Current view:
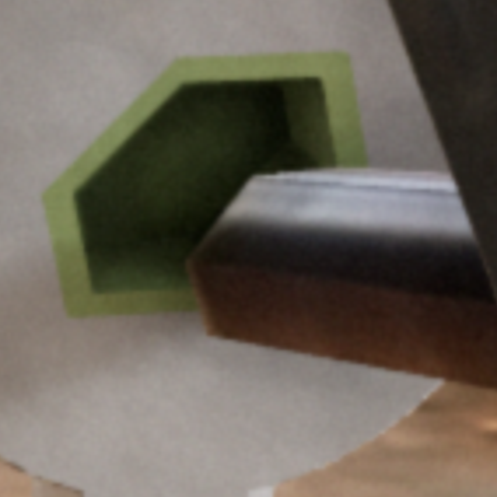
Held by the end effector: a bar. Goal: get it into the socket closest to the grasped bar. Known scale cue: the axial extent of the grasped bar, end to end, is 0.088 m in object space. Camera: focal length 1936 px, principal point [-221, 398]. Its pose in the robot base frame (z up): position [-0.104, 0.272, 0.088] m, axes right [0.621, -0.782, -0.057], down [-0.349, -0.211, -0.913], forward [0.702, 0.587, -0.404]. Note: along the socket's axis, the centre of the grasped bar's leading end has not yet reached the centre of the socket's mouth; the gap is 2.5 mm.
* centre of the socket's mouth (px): [206, 186]
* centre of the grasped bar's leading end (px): [264, 249]
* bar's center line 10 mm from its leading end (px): [361, 259]
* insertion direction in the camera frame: [-0.08, -0.40, 0.91]
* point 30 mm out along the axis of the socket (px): [367, 359]
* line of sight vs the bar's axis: 35.3°
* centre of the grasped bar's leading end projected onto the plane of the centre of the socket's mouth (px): [253, 237]
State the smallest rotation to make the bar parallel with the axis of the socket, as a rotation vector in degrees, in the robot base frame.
[9, -10, -18]
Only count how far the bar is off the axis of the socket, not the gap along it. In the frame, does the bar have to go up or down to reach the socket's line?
It has to go up in the frame.
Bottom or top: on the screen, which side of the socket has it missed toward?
bottom
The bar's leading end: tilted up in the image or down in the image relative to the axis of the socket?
down
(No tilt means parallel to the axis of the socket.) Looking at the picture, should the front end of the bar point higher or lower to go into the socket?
higher
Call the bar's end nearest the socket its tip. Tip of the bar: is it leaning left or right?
Left.
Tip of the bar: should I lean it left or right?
Right.
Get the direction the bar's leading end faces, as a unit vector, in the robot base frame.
[0.47, 0.85, -0.23]
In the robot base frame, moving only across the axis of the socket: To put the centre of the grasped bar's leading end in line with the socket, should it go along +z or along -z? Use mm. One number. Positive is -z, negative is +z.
-3.8
